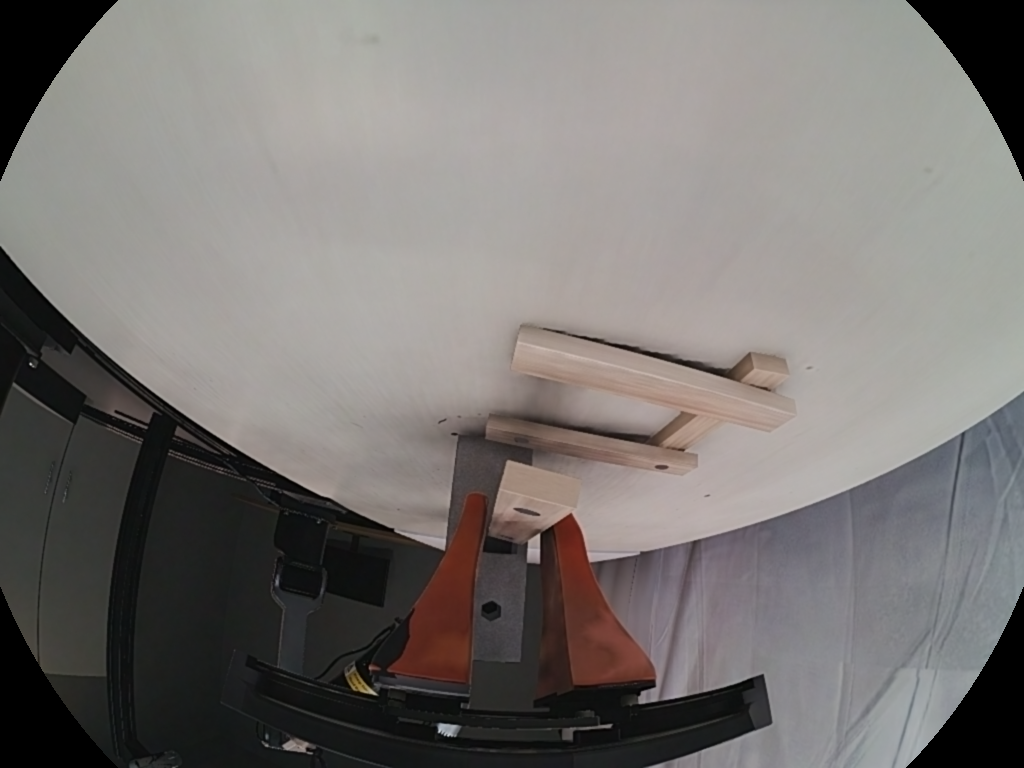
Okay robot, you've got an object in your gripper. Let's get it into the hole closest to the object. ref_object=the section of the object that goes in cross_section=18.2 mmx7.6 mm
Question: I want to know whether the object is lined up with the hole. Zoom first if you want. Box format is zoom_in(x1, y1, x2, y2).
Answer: zoom_in(450, 480, 560, 590)
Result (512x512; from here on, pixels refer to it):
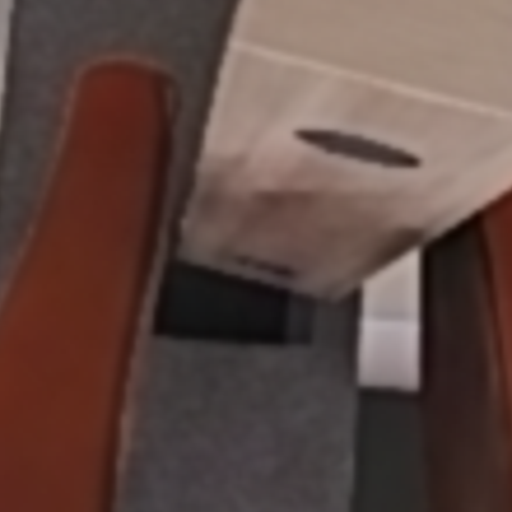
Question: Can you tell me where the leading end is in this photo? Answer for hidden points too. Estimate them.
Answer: [264, 248]
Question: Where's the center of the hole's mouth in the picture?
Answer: [216, 291]
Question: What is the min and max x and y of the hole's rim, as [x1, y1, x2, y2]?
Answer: [112, 233, 318, 348]
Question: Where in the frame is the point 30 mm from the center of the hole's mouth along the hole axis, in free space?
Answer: [235, 271]
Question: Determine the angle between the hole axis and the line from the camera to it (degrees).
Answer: 5°
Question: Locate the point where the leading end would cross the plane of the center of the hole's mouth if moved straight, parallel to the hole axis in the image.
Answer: [261, 251]
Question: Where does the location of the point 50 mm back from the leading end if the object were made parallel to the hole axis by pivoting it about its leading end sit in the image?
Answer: [316, 193]
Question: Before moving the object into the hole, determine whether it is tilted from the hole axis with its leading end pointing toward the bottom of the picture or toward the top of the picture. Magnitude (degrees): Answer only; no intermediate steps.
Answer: down, 1°
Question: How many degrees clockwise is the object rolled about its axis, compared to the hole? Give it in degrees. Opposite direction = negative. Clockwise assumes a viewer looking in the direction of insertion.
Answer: 11
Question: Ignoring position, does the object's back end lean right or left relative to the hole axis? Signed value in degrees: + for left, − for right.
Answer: 1
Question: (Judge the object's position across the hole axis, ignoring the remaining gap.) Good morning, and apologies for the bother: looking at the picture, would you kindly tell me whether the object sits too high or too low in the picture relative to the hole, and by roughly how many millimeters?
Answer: Too high, by 5 mm
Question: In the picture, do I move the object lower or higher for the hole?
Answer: Move it lower in the picture.
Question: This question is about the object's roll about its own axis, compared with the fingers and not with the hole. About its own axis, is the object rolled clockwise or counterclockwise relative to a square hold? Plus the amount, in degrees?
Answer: clockwise, 11°
